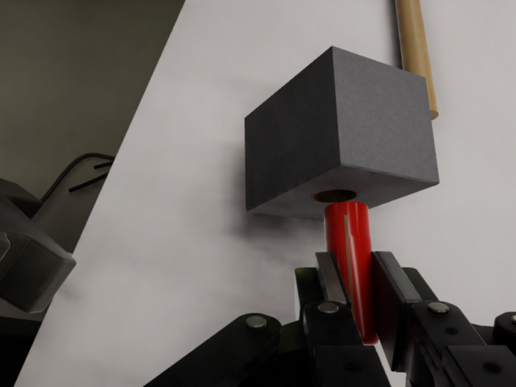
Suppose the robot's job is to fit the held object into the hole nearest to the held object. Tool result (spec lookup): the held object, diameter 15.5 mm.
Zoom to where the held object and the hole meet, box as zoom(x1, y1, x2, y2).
zoom(250, 120, 490, 360)
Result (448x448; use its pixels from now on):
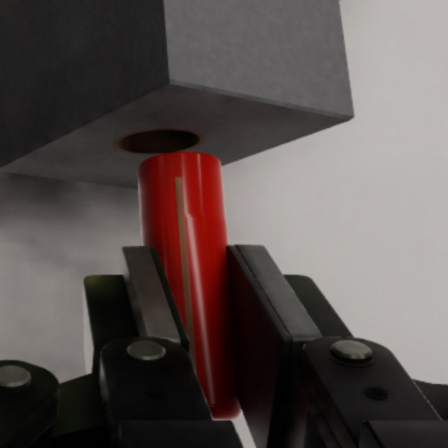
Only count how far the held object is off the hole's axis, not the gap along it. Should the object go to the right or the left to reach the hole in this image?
The left
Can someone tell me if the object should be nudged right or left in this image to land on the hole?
It should be nudged left.
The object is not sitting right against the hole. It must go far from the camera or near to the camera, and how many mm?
Far from the camera, by 7 mm.
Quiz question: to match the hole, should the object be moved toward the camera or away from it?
Away from it
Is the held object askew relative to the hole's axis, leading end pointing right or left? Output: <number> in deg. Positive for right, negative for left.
0
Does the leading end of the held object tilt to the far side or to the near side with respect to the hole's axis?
far side
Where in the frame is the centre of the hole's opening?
x=158, y=142
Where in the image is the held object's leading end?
x=178, y=164
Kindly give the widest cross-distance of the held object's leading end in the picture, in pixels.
84 px
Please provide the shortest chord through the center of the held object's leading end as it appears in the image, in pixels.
27 px
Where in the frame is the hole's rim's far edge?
x=159, y=153
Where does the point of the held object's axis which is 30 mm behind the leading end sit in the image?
x=190, y=326
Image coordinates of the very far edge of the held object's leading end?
x=179, y=177
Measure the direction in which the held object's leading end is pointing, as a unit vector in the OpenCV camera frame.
[-0.01, -0.93, 0.36]
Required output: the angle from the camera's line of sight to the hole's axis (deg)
73°
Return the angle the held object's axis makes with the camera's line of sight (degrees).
71°
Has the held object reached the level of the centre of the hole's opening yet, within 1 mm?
no
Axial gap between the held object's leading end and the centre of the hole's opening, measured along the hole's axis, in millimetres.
7 mm
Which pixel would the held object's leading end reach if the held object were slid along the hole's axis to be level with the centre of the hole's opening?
x=176, y=129
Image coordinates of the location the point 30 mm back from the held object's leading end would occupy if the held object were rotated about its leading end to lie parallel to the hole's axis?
x=190, y=327
